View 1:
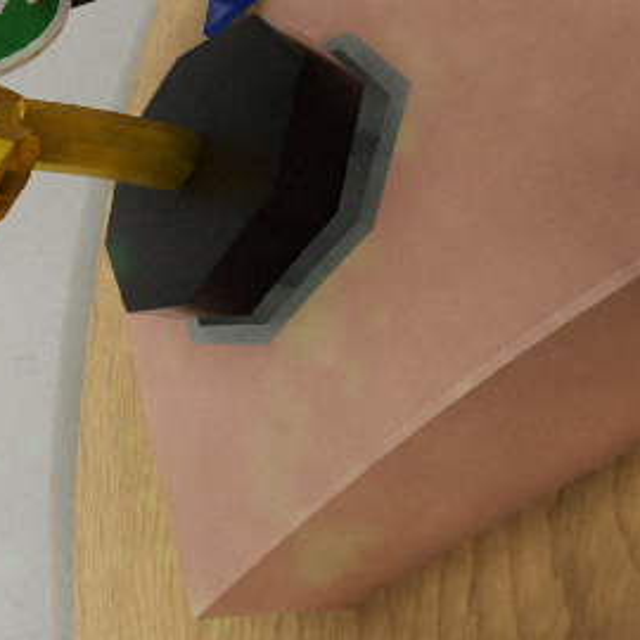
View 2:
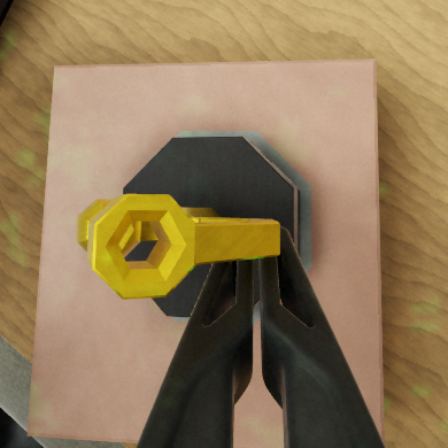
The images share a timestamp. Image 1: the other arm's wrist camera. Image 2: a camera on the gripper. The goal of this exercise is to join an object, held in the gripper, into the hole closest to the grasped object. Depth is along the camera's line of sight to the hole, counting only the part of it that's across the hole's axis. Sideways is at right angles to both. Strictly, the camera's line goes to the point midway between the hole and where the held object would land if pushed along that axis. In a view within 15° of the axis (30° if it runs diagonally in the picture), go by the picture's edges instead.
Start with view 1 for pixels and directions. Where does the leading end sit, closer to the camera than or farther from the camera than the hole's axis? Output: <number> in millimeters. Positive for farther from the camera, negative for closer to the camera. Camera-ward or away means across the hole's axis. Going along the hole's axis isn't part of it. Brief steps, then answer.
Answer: Leading end at (242, 177), hole at (263, 184)
Gap along the axis ≈ 3.5 mm
Pushed straight in, it lands at (262, 184)
Its miss has a component of 0.9 px farther from the camera
Scale that way ≈ 3.09 px/mm
Offset = 0.9 / 3.09 = 0.3 mm
Answer: 0.3

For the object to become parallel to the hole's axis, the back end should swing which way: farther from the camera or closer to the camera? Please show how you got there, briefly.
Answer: If it were straight, the object would be seen about 65° from end-on
It's seen about 61° from end-on
Its back end leans 65 - 61 = 4° closer to the camera, so its leading end points farther from the camera
Answer: farther

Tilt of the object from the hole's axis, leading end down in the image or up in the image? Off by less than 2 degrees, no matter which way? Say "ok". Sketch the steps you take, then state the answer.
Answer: Leading end at (242, 177)
20 mm back along its center line: (112, 146)
If it were straight, that would be at (110, 142)
The difference has a component of 3.1 px down in the image
At about 7.08 px/mm, that's 3.1 / 7.08 = 0.4 mm
Its back end leans asin(0.4 / 20) = 1° that way, so its leading end points up in the image
Answer: ok
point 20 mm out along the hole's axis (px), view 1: (135, 148)
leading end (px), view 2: (214, 224)
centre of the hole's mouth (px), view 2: (216, 224)
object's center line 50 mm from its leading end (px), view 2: (140, 232)
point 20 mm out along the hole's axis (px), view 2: (200, 225)
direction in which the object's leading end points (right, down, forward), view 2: [0.19, 0.14, 0.97]
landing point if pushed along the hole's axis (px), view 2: (217, 223)

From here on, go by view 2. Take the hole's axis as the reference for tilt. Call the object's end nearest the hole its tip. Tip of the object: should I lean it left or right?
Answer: Left.
